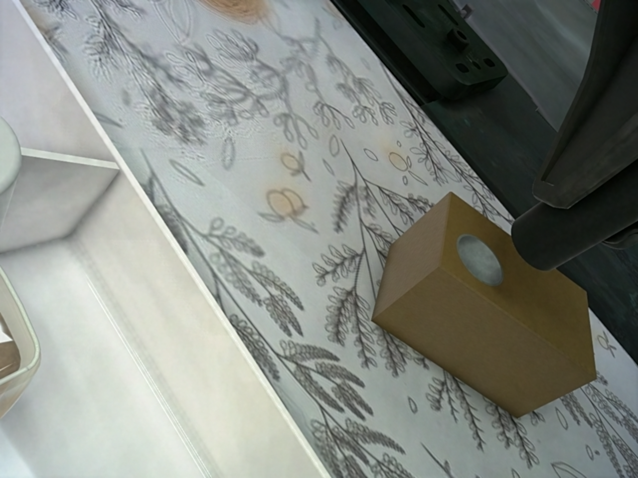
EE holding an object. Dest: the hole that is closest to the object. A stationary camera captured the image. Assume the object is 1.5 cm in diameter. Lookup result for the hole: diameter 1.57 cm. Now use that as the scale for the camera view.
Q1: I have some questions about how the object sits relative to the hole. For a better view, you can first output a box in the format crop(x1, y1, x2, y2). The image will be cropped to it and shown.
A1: crop(388, 130, 638, 380)
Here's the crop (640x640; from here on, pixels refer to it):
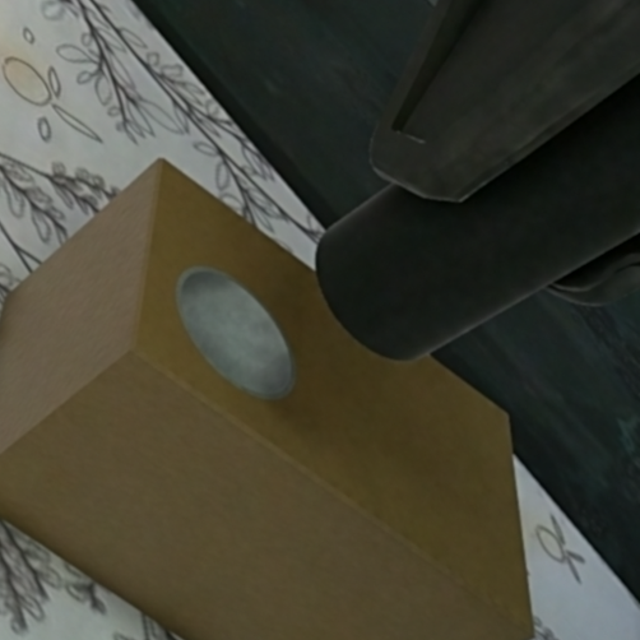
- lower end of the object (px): [375, 291]
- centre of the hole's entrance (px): [236, 331]
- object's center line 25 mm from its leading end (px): [585, 156]
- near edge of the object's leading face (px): [335, 321]
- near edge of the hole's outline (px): [205, 353]
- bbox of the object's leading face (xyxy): [313, 223, 436, 362]
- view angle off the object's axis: 53°
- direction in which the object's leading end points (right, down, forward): [-0.43, 0.46, 0.78]
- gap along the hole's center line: 1.87 cm
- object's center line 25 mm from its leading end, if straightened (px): [596, 131]
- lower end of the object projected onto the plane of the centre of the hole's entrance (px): [239, 391]

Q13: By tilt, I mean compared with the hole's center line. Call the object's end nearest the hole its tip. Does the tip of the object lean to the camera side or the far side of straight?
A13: It leans to the far side, by 12°.

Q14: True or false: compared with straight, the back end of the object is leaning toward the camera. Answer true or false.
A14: true

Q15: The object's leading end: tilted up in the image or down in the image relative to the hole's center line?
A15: up

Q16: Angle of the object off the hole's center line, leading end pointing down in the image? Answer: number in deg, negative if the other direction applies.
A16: -3

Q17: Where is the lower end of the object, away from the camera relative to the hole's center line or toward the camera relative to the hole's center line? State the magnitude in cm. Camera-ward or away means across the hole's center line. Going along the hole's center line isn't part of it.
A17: toward, 0.73 cm

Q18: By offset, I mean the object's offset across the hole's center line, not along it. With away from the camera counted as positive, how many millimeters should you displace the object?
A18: 7.3 mm
